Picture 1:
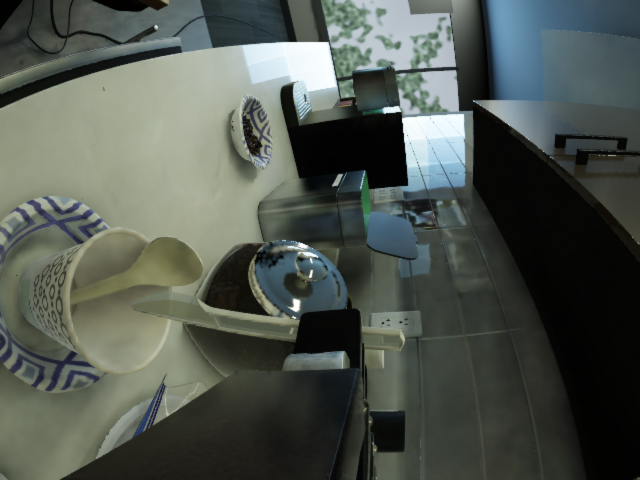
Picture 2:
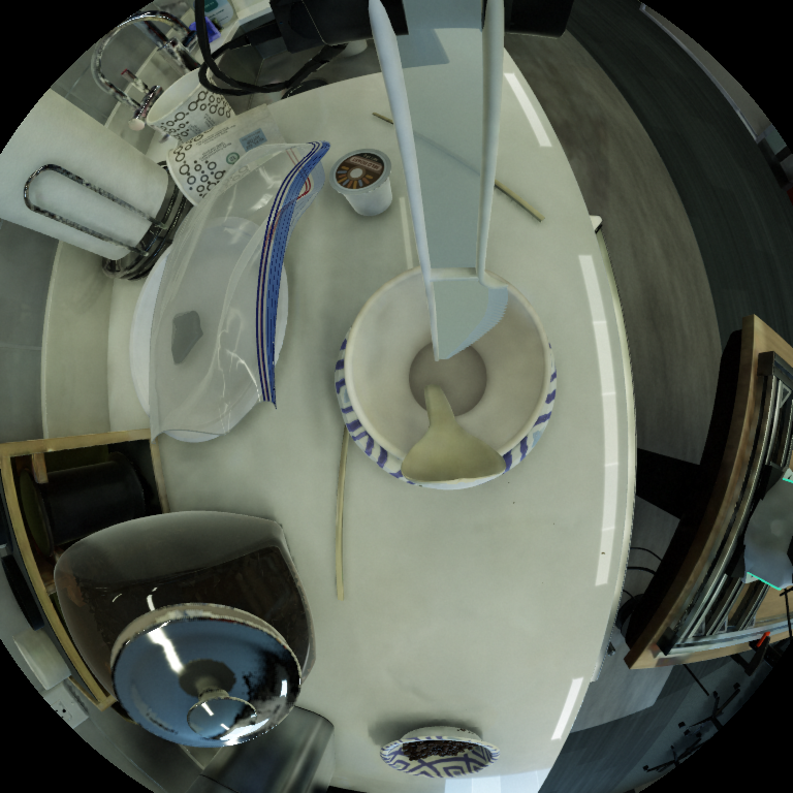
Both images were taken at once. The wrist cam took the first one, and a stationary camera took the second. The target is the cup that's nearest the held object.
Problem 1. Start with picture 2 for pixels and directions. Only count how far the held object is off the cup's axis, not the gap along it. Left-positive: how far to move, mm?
-2 mm
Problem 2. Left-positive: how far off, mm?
2 mm
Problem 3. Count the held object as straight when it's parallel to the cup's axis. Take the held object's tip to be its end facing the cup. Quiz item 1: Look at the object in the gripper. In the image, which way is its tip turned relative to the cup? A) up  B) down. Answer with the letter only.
B
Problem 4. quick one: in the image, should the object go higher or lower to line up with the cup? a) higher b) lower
b
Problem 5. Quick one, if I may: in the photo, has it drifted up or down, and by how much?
Up, 1 mm
